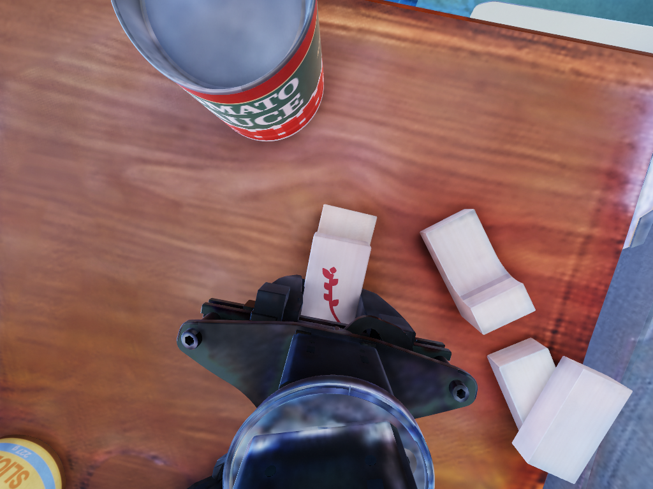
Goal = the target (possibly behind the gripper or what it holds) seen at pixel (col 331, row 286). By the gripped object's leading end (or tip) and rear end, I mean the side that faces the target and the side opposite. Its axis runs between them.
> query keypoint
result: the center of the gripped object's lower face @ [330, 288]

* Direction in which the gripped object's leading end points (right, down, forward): [0.02, -0.18, 0.98]
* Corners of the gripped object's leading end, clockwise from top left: [315, 231], [368, 241], [345, 342], [295, 333]
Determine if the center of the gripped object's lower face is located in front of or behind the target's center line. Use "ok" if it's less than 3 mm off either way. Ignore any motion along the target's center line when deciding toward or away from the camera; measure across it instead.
ok
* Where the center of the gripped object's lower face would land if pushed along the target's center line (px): [331, 287]
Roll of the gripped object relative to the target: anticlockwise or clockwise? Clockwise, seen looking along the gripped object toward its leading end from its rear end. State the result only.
Anticlockwise
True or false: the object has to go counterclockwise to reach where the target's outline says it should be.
False.
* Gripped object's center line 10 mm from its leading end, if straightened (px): [330, 294]
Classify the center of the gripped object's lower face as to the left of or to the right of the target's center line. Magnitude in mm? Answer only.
Left, 0.5 mm
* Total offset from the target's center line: 0.5 mm
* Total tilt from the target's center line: 4°
